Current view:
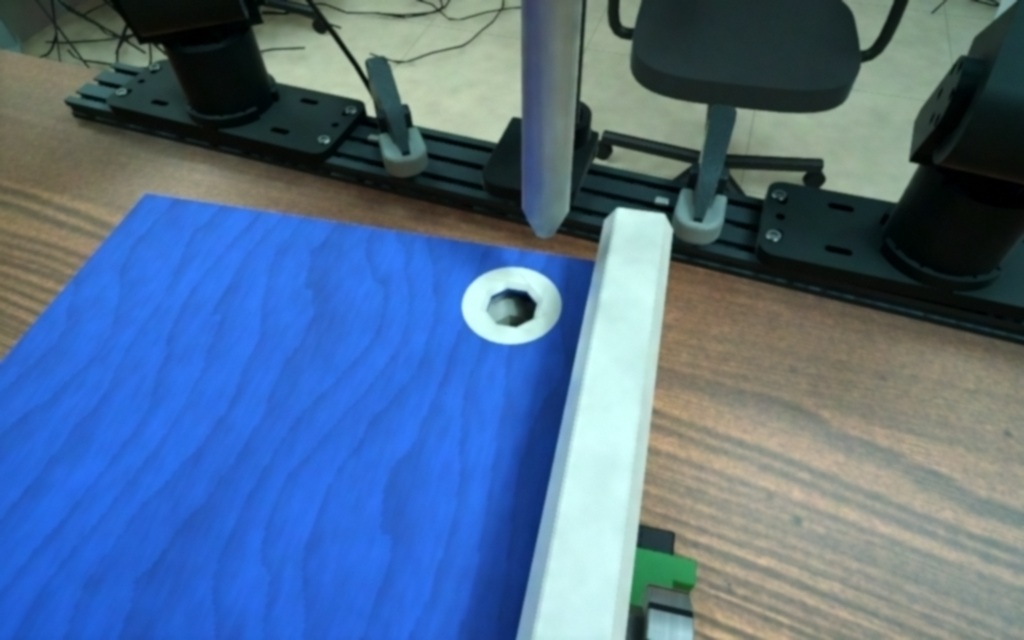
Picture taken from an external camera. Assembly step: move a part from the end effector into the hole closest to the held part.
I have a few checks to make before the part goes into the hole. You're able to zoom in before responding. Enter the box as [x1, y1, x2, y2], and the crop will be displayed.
[440, 90, 740, 390]
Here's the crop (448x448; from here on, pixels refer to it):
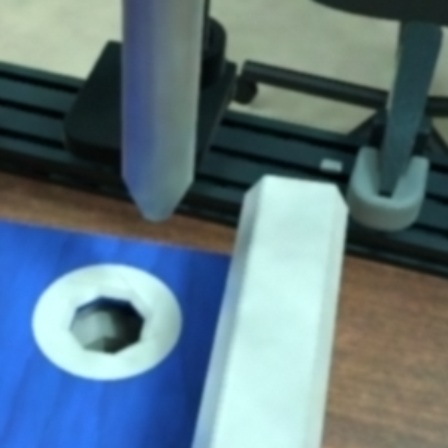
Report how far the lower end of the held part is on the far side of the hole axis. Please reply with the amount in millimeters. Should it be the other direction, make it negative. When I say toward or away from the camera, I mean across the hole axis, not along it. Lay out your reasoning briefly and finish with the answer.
Bottom at [156, 213], hole at [107, 319]
Gap along the axis ≈ 14.5 mm
Pushed straight in, it lands at [154, 297]
Its miss has a component of 21.5 px to the far side
Scale that way ≈ 6.23 px/mm
Offset = 21.5 / 6.23 = 3.5 mm
=> 3.5
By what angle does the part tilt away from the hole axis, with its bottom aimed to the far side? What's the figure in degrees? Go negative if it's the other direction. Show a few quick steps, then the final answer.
If it were straight, the part would be seen about 46° from end-on
It's seen about 48° from end-on
Its rear end leans 48 - 46 = 2° to the far side, so its bottom points to the near side
=> -2
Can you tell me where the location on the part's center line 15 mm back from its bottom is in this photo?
[159, 101]
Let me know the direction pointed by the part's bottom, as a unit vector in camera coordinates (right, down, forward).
[0.02, 0.65, 0.76]
